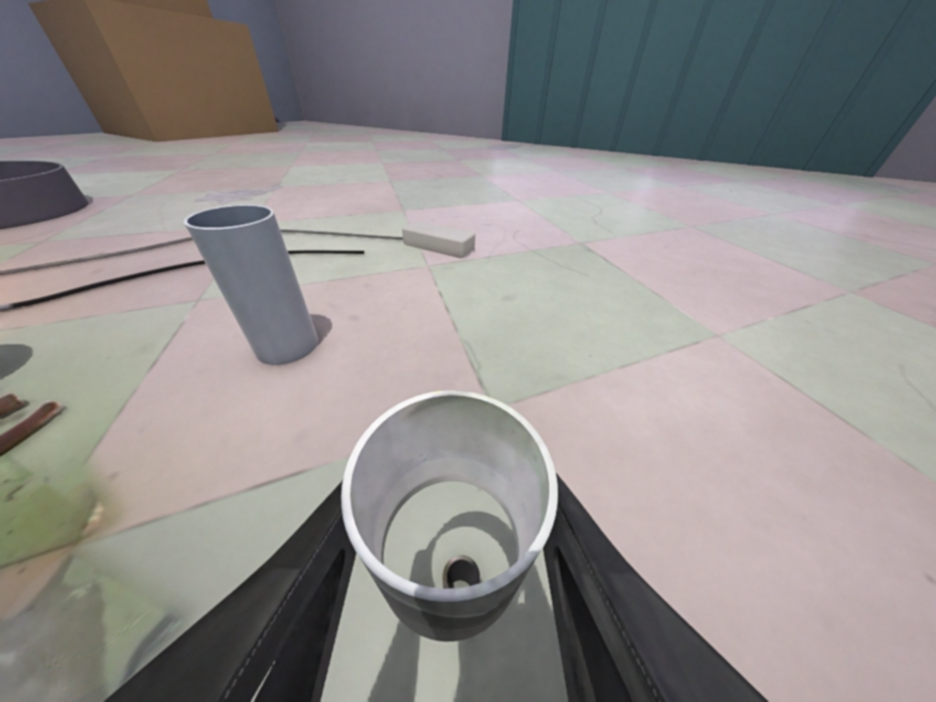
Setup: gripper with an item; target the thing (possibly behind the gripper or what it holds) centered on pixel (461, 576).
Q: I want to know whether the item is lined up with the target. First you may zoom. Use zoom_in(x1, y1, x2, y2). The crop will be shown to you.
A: zoom_in(340, 420, 600, 680)
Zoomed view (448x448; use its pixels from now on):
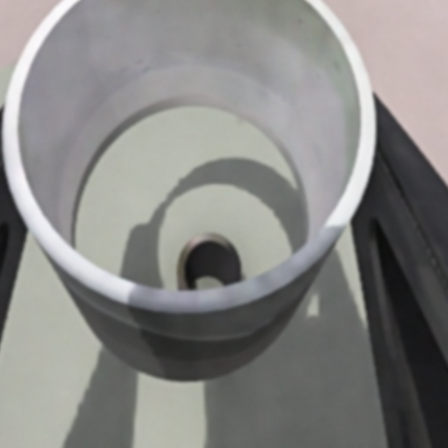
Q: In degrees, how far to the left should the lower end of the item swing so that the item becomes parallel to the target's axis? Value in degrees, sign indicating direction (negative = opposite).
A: 0
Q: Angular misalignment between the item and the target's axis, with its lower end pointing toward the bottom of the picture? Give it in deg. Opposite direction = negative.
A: -1
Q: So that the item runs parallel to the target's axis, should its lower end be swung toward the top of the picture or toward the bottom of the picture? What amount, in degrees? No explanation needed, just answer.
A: down, 1 degree
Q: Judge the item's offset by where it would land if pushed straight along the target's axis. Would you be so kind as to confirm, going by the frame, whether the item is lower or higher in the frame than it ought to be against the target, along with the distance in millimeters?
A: Lower, 2 mm
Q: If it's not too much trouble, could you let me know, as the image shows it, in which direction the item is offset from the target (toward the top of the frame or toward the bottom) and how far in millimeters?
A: Toward the bottom of the frame, 2 mm
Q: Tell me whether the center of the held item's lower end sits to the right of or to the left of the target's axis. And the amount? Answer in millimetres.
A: left, 5 mm
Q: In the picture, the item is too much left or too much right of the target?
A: Too much left
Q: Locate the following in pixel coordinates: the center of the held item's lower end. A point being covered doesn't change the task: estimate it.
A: (191, 216)
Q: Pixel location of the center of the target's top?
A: (209, 269)
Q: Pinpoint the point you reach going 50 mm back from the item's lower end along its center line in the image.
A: (192, 110)
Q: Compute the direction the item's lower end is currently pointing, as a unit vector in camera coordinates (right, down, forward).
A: [-0.04, 0.75, 0.66]
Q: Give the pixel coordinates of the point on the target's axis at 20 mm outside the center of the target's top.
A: (210, 245)
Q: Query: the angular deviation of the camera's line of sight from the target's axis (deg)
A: 14 degrees
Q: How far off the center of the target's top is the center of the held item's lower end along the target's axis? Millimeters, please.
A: Unclear when looking along the axis: roughly 39 to 58 mm. A side view would help.
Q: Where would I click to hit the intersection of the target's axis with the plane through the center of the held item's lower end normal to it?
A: (213, 208)
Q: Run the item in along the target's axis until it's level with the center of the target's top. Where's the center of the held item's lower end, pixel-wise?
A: (191, 276)
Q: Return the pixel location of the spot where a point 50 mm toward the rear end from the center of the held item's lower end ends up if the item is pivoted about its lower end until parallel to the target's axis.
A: (190, 103)
